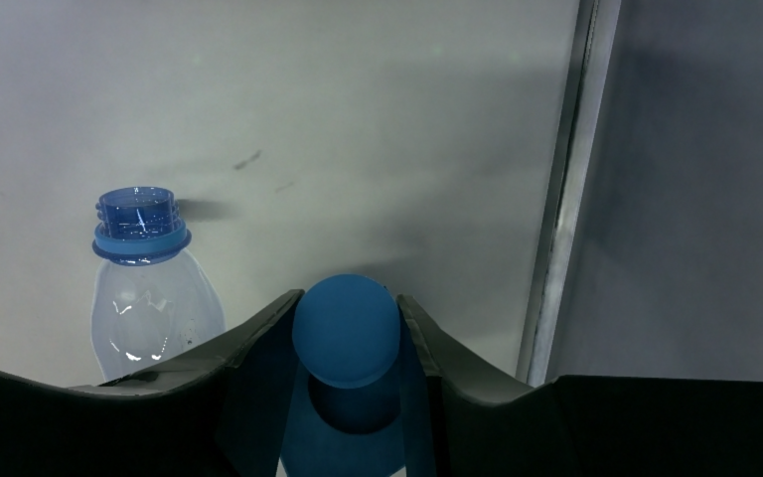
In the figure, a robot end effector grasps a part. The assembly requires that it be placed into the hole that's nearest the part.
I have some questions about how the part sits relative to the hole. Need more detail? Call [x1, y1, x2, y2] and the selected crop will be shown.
[240, 207, 510, 477]
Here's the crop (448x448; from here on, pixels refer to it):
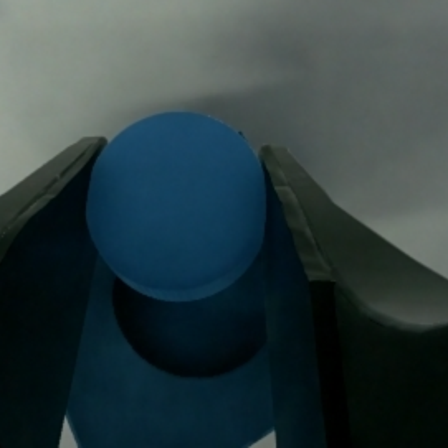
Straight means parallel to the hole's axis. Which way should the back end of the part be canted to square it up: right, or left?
It should be canted right.
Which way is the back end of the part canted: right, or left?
It's canted left.
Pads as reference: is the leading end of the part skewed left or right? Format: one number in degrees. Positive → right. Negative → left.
2
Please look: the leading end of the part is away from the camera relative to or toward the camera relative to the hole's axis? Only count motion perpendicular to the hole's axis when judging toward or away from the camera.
away
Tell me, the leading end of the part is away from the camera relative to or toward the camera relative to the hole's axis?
away
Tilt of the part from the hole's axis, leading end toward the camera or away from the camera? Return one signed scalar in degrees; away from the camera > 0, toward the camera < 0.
9
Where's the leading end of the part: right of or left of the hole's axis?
left
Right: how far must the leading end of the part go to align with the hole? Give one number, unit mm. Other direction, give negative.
6.4
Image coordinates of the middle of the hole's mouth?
(198, 286)
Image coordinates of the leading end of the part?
(181, 211)
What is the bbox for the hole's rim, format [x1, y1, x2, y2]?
[112, 205, 281, 377]
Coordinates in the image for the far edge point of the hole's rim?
(214, 207)
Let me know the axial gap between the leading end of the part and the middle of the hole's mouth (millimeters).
26.6 mm
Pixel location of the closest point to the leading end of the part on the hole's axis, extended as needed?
(209, 246)
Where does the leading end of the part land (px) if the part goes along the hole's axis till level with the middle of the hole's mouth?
(174, 255)
